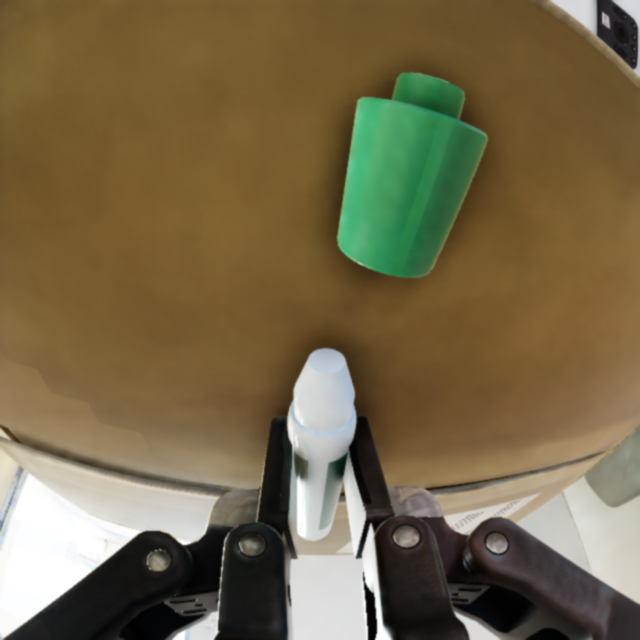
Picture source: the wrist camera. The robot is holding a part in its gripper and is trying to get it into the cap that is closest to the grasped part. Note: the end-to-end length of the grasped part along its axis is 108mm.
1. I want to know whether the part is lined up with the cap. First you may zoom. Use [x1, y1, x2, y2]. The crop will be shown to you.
[150, 180, 490, 520]
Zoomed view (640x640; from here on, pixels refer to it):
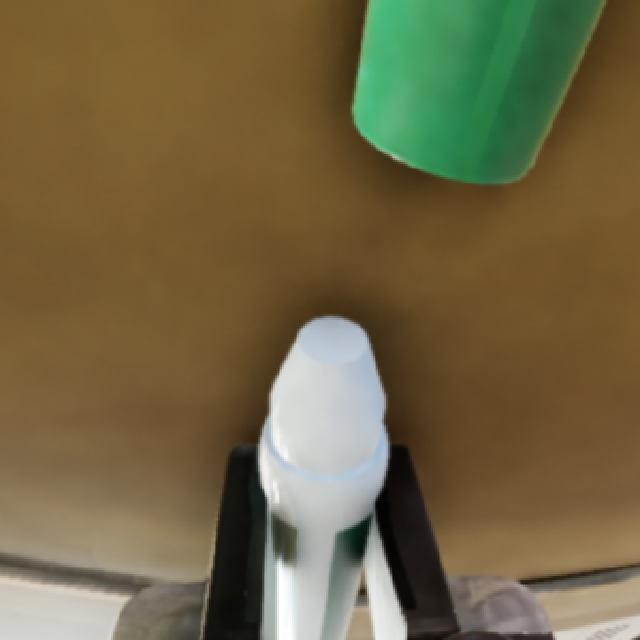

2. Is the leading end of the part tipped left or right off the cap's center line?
Left

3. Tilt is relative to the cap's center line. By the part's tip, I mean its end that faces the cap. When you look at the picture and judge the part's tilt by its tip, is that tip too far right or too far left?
The tip is too far left.

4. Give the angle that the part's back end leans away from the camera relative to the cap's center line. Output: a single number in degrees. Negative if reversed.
-0.1

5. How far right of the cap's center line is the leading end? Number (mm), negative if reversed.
-4.6

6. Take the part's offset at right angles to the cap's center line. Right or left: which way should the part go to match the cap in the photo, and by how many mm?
Right, 4.6 mm

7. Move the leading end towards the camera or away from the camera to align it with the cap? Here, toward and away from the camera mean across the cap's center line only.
Towards

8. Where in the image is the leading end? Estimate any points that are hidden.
(333,339)

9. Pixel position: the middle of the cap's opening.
(442,137)

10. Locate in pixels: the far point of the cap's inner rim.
(446,110)

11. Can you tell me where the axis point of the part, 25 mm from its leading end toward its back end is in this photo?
(322,468)

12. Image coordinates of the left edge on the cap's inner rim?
(361,113)

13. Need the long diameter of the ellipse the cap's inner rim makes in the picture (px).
168

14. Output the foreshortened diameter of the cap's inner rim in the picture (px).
61

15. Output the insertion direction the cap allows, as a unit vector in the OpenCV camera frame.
[0.18, -0.79, -0.59]

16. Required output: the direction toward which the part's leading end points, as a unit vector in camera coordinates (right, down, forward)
[0.05, -0.82, -0.57]

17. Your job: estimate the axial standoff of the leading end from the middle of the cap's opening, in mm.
27.1

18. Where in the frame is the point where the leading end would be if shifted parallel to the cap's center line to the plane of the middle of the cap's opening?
(392,119)
